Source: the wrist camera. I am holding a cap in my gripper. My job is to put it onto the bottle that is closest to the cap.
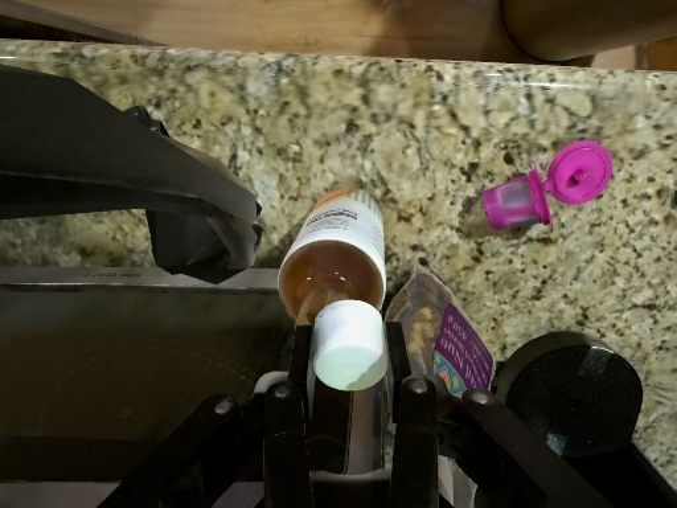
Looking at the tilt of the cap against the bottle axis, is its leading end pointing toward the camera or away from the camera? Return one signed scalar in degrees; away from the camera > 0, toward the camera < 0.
-17.5
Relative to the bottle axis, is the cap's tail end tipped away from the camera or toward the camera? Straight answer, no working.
Away
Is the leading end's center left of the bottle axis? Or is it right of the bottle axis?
Right
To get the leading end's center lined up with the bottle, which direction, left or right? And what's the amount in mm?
Left, 12 mm
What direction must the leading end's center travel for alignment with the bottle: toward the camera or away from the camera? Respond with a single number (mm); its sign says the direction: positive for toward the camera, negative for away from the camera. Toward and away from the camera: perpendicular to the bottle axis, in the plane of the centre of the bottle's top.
-11
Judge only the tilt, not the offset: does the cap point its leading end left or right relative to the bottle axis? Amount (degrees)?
Left, 6.3 degrees
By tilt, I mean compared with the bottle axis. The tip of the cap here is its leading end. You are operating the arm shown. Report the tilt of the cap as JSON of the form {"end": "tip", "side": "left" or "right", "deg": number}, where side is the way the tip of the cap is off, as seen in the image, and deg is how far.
{"end": "tip", "side": "left", "deg": 6.3}
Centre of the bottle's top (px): (321, 332)
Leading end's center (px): (348, 324)
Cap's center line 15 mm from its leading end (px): (348, 351)
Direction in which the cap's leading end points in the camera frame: [0.01, -0.60, 0.80]
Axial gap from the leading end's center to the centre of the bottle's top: 9 mm
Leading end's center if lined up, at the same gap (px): (318, 342)
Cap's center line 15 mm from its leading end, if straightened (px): (346, 342)
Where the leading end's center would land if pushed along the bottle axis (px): (349, 315)
